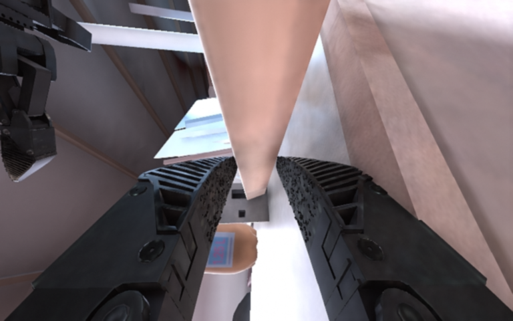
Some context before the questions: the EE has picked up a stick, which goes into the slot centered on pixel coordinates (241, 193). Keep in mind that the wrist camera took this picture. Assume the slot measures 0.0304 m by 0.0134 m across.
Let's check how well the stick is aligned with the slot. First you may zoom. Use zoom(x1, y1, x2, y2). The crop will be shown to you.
zoom(210, 130, 310, 230)
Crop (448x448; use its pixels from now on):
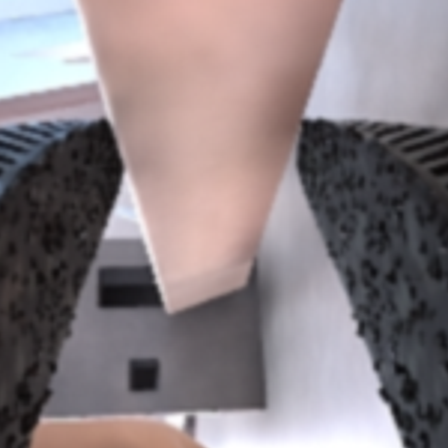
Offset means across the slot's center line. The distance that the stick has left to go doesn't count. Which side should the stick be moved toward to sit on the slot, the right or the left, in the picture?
left
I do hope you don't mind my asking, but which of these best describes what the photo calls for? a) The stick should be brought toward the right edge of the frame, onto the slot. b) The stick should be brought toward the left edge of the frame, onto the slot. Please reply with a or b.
b
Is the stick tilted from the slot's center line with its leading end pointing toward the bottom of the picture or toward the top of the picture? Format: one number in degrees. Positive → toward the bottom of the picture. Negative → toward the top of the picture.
-1
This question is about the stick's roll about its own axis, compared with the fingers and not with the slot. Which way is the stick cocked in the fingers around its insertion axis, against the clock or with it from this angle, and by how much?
Against the clock, 20°
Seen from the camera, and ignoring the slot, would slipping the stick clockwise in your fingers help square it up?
Yes
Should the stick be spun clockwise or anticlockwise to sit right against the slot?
clockwise
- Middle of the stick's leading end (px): [202, 285]
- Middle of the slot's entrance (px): [143, 286]
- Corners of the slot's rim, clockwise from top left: [97, 267], [189, 265], [190, 305], [96, 308]
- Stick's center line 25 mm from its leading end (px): [202, 269]
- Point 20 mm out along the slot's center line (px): [145, 273]
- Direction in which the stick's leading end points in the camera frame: [-0.01, 0.38, 0.92]
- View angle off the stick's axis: 10°
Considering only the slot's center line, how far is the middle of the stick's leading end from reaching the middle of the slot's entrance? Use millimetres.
Unclear from nearly end-on: probably 4 to 28 mm. A look from the side would help.
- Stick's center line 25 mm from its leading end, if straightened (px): [211, 268]
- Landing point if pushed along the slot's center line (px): [200, 289]
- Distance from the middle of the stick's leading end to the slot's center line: 19 mm
